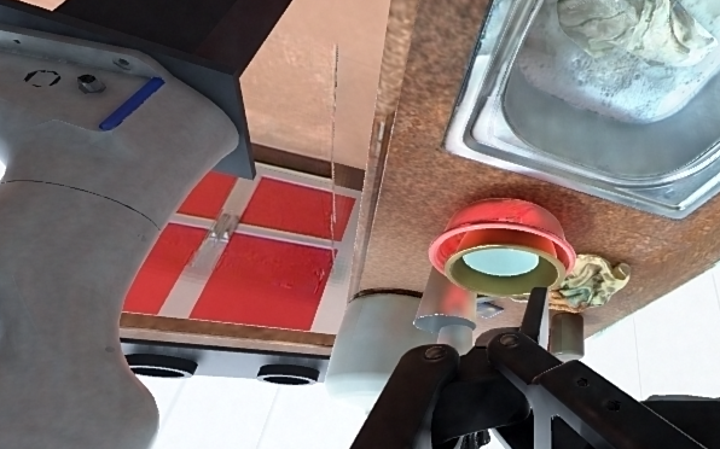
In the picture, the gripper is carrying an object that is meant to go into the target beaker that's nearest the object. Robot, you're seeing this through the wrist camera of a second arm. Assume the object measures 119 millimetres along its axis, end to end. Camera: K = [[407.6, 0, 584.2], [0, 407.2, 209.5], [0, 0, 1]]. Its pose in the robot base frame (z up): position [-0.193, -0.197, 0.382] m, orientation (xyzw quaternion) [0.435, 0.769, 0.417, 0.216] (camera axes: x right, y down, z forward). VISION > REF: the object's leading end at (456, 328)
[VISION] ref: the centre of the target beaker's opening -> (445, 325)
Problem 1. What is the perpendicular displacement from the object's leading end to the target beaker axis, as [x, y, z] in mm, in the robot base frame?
[4.7, -19.8, 0.0]
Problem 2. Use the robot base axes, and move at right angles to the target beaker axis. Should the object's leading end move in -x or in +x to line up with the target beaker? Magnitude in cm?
Can't tell exactly from this view: probably between 0.20 cm +x and 2.50 cm +x. I'd look again from closer, or from another side.
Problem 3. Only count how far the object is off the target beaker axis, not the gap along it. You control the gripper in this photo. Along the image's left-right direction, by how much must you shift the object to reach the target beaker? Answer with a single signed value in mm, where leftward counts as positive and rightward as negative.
+20.4 mm
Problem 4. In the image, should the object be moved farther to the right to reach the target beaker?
No
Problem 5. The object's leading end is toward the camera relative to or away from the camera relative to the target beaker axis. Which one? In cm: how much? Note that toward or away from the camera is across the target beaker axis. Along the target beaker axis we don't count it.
Can't tell exactly from this view: probably between 1.80 cm toward and 1.10 cm away. I'd look again from closer, or from another side.
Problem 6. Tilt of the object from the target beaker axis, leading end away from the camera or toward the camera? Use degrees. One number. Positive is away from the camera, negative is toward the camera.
0
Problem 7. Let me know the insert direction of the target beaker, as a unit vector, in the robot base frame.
[0.00, 0.00, -1.00]
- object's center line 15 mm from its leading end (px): (455, 337)
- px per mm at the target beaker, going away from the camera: 0.2
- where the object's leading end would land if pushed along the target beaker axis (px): (456, 325)
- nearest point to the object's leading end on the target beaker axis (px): (445, 328)
